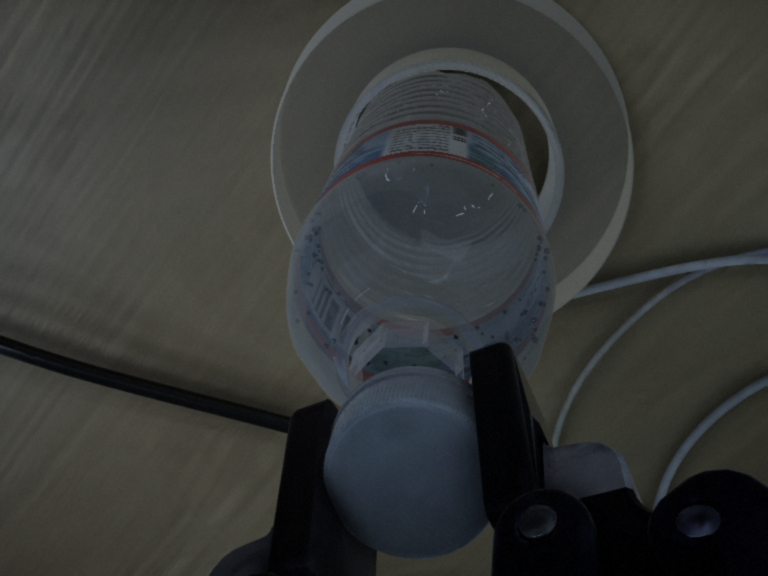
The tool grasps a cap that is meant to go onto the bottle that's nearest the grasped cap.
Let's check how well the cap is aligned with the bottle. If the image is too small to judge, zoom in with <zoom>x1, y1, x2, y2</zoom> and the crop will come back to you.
<zoom>210, 130, 600, 520</zoom>
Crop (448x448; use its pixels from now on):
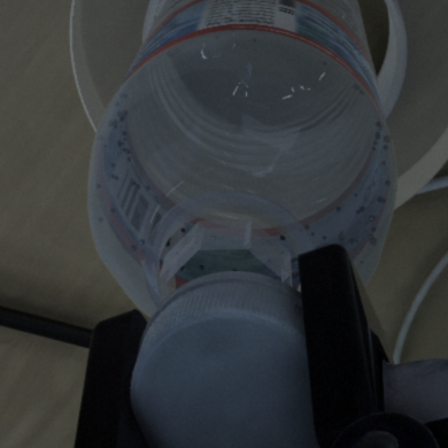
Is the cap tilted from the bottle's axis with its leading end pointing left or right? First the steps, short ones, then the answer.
Leading end at x=239, y=364
10 mm back along its center line: x=232, y=398
If it were straight, that would be at x=235, y=405
The difference has a component of 3.8 px left
At about 7.5 px/mm, that's 3.8 / 7.5 = 0.5 mm
Its tail end leans asin(0.5 / 10) = 3° that way, so its leading end points right
Final answer: Right
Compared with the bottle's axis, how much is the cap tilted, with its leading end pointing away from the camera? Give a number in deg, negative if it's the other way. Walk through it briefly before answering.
If it were straight, the cap would be seen about 33° from end-on
It's seen about 27° from end-on
Its tail end leans 33 - 27 = 6° towards the camera, so its leading end points away from the camera
Final answer: 6
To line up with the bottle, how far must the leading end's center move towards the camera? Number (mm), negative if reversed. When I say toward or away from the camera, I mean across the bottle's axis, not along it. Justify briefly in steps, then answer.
Leading end at x=239, y=364, bottle at x=225, y=300
Gap along the axis ≈ 25.7 mm
Pushed straight on, it lands at x=247, y=279
Its miss has a component of 23.6 px towards the camera
Scale that way ≈ 5.31 px/mm
Offset = 23.6 / 5.31 = 4.4 mm
Final answer: -4.4
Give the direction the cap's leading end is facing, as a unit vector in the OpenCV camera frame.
[0.13, -0.28, 0.95]
